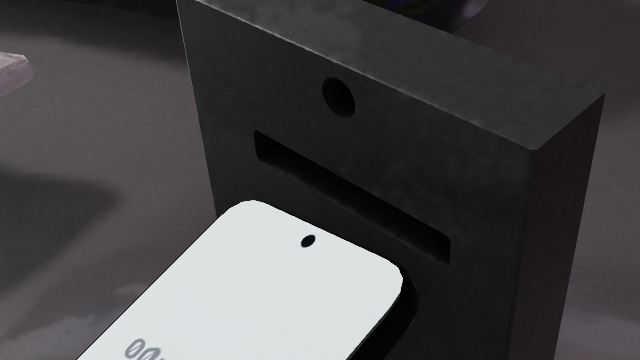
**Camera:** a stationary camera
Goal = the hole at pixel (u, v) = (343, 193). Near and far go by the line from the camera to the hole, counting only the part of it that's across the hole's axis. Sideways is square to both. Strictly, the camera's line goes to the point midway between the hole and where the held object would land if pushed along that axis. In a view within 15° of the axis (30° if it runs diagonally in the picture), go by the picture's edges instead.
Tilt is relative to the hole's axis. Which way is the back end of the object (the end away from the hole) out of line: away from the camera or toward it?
Away from the camera
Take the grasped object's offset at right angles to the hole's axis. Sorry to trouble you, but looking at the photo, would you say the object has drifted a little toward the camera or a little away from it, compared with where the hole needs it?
toward
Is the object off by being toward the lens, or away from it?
Toward the lens, 8.9 mm.
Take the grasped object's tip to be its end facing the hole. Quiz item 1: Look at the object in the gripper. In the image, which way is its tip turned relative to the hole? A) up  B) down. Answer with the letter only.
A
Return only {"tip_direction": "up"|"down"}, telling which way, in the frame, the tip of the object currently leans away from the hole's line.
{"tip_direction": "up"}
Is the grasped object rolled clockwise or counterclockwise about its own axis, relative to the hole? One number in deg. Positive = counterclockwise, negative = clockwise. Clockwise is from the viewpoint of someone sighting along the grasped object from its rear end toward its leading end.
+14
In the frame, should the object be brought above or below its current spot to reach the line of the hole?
Above
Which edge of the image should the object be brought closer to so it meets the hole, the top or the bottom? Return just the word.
top
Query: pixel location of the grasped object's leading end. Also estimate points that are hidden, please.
(331, 236)
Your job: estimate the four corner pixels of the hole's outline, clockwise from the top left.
(252, 128), (451, 237), (449, 270), (256, 158)
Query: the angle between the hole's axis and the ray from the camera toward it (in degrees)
57°
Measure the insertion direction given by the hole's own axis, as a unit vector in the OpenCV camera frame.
[0.70, -0.48, 0.53]
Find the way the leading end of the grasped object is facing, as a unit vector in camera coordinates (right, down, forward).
[0.65, -0.68, 0.34]
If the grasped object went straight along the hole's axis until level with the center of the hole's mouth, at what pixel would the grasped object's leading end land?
(373, 204)
